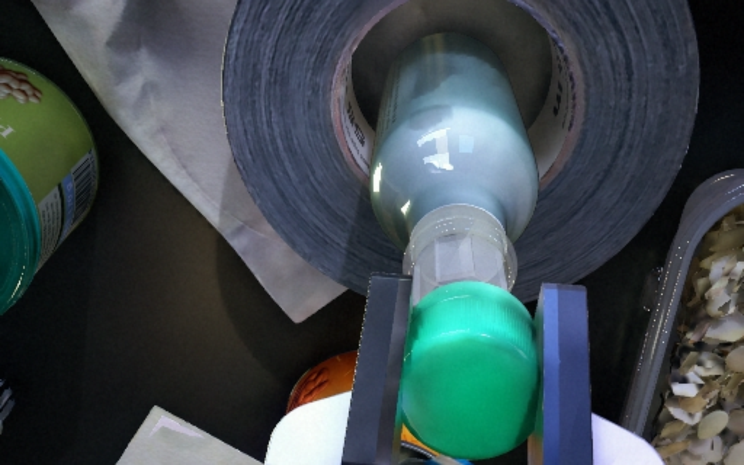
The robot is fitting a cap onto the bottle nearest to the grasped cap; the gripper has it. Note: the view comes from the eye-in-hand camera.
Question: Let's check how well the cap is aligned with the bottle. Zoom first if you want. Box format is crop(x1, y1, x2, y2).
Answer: crop(370, 220, 610, 460)
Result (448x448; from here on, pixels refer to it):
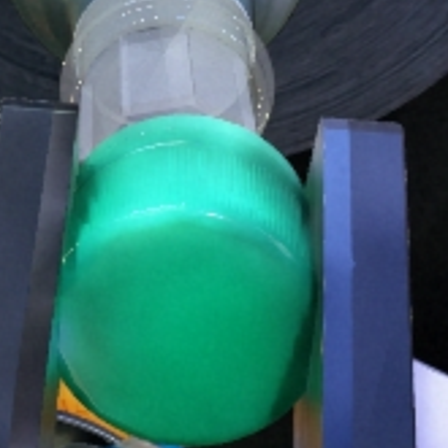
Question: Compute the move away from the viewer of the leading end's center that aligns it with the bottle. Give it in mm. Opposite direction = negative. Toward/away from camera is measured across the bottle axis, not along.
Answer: 2.1
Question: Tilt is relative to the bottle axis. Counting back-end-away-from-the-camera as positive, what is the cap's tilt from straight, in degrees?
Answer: -6 degrees
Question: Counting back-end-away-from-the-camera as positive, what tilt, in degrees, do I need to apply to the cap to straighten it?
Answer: 6 degrees
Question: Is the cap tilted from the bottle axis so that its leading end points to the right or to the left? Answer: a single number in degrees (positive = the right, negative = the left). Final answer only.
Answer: 3
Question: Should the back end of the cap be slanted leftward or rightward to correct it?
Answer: It should be slanted rightward.
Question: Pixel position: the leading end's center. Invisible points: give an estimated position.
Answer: [185, 226]
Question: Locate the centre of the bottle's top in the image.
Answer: [174, 175]
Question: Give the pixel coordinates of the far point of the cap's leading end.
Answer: [193, 333]
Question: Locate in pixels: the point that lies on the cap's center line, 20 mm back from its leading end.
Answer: [184, 331]
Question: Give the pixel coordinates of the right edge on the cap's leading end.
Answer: [311, 220]
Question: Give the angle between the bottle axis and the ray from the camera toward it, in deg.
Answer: 32°
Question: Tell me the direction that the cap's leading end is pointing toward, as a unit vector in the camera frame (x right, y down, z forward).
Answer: [0.12, -0.35, 0.93]
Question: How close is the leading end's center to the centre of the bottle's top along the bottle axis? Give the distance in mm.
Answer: 13.3 mm
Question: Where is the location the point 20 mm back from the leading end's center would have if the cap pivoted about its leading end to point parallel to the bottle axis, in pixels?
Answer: [196, 349]
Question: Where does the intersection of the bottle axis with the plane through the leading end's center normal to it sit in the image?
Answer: [179, 243]
